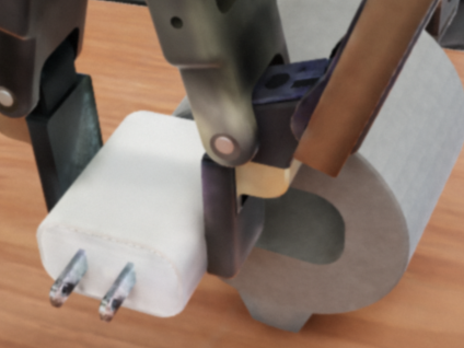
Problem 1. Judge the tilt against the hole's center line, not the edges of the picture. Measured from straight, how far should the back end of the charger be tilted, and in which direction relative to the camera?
5.8°, away from the camera
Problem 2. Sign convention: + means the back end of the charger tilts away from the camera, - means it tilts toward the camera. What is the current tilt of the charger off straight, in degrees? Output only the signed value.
-5.8
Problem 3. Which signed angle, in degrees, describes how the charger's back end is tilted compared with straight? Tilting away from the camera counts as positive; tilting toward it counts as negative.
-5.8°
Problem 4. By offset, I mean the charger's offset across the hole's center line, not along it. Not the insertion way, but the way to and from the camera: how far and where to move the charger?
6 mm farther from the camera
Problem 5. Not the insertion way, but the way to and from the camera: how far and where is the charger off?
6 mm too close to the camera
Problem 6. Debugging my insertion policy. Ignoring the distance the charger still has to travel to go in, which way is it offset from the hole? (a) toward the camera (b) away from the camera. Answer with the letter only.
a
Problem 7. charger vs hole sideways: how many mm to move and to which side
28 mm, right
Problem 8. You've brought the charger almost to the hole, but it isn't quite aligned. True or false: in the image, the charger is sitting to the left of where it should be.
True
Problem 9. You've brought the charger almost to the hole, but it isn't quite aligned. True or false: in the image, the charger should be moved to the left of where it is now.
False
